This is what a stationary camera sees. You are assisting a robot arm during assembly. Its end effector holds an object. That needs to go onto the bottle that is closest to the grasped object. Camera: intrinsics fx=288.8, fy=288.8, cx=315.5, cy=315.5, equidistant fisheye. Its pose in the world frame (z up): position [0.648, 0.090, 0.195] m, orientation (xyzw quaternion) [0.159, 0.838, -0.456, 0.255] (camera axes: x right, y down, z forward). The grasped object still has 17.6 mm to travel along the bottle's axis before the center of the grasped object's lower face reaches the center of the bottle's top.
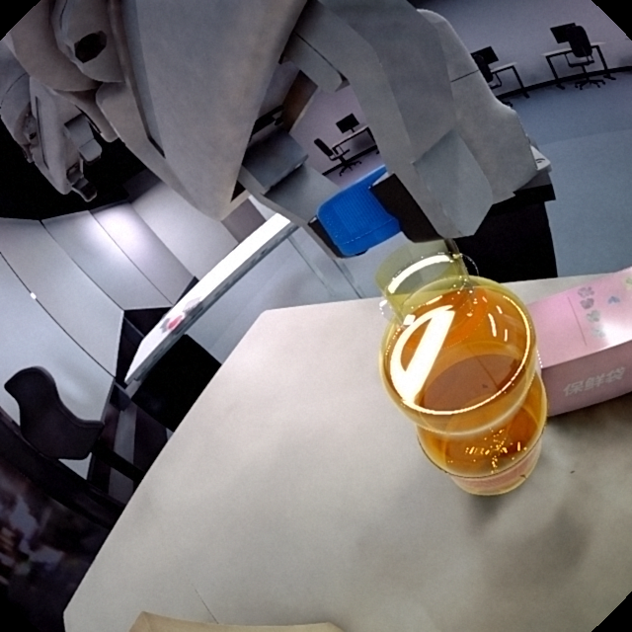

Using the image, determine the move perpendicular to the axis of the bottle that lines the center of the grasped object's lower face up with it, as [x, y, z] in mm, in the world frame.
[-1.8, 2.4, 0.0]
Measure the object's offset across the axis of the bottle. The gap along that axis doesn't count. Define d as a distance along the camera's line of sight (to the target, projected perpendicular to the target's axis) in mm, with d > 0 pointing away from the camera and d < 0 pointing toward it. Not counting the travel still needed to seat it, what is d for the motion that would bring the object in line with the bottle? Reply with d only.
-2
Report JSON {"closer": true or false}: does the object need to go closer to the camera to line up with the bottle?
{"closer": true}
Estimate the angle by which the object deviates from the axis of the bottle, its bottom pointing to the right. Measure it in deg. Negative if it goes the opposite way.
1
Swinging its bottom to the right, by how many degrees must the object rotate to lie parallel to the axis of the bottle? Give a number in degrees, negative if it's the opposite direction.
-1
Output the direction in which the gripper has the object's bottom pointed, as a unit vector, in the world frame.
[0.00, 0.17, -0.98]
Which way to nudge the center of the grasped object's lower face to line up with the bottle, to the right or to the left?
right
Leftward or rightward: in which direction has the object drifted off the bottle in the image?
Leftward
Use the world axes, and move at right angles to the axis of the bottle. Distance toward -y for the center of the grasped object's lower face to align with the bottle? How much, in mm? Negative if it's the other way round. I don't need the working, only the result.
-2
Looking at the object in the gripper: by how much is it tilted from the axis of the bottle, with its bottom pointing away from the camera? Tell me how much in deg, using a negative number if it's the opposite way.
-10
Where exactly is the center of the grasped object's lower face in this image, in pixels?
[387, 227]
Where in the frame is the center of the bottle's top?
[422, 277]
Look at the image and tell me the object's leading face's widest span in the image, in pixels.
103
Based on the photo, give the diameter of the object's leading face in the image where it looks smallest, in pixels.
20
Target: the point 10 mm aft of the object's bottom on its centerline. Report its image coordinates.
[367, 195]
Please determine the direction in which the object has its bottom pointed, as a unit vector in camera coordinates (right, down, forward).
[0.57, 0.77, 0.30]
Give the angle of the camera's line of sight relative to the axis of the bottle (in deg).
58
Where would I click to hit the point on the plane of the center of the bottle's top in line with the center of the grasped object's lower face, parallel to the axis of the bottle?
[415, 276]
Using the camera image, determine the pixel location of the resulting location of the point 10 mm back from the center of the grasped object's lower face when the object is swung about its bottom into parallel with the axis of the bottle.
[368, 196]
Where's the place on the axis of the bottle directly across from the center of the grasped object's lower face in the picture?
[395, 226]
